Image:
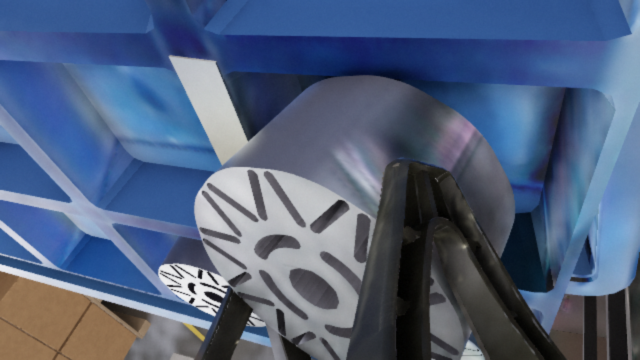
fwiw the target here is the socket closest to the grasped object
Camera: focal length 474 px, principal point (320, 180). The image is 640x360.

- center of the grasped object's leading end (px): (384, 188)
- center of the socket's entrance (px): (402, 195)
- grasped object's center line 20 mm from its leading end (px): (352, 233)
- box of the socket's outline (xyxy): [215, 69, 624, 296]
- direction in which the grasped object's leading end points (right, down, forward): [0.51, -0.60, 0.61]
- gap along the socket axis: 13.1 mm
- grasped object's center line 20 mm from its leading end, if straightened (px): (366, 244)
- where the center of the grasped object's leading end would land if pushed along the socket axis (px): (394, 156)
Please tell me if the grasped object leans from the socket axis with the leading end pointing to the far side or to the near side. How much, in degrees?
7° to the far side
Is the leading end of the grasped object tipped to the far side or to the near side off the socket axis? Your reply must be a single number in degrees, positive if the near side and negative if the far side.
-7
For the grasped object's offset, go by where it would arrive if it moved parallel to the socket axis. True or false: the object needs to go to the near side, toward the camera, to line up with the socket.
False
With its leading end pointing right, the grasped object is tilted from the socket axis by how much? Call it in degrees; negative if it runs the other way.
12
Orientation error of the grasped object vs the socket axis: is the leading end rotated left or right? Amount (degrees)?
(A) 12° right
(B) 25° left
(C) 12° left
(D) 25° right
A
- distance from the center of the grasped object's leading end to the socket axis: 19.4 mm
